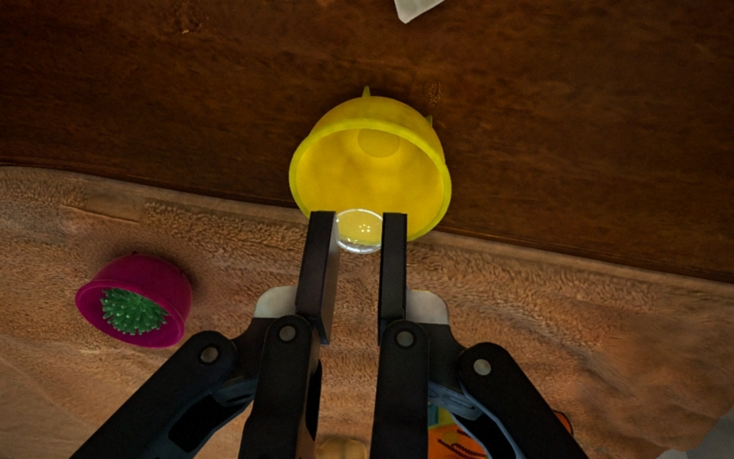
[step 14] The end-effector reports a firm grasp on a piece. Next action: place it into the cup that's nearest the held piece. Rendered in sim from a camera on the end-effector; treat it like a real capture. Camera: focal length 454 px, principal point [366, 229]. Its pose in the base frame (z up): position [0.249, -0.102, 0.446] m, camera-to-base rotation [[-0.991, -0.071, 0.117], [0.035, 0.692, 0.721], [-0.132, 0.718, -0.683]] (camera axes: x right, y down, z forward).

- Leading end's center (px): [360, 224]
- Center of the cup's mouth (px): [368, 192]
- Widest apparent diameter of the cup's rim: 150 px
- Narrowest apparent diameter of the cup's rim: 111 px
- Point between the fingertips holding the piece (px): [361, 231]
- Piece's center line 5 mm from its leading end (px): [359, 236]
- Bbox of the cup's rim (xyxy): [295, 128, 443, 242]
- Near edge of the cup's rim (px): [380, 130]
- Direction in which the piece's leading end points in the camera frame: [0.06, -0.77, 0.64]
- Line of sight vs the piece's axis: 49.7°
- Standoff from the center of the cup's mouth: 21.5 mm
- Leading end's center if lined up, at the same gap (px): [360, 234]
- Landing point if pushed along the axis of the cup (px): [369, 182]
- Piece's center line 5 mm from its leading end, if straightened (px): [358, 235]
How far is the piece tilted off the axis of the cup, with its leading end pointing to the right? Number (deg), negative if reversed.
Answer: -4.4
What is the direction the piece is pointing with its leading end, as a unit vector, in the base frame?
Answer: [0.07, -0.07, -1.00]
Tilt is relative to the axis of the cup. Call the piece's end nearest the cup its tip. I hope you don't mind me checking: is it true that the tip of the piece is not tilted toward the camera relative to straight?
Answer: No
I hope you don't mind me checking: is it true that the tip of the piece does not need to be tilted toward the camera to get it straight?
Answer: Yes
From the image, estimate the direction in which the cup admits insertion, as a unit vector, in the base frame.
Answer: [0.00, 0.00, -1.00]
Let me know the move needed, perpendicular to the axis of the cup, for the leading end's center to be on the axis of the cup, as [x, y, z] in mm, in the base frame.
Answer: [0.4, 4.9, 0.0]
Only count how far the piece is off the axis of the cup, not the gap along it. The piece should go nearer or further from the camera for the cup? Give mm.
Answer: Further, 4.9 mm.
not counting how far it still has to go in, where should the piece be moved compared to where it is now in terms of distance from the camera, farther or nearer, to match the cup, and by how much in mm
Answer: farther, 4.9 mm
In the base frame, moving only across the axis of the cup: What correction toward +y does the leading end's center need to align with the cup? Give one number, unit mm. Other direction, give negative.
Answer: 4.9
